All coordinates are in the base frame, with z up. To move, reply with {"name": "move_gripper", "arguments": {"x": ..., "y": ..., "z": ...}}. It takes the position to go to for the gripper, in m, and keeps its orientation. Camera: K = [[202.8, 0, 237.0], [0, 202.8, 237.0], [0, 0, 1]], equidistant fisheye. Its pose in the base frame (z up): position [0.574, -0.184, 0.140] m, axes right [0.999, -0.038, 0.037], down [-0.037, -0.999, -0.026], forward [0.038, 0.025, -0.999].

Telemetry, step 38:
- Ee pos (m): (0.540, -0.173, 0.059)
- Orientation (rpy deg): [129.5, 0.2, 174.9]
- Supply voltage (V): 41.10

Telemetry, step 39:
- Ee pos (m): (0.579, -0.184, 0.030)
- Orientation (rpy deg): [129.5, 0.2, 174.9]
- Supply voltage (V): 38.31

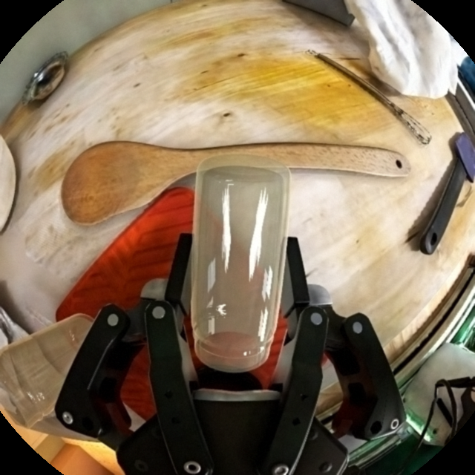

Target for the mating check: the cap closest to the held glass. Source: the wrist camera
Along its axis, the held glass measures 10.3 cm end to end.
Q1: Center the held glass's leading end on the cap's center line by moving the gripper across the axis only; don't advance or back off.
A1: {"name": "move_gripper", "arguments": {"x": 0.579, "y": -0.184, "z": 0.030}}
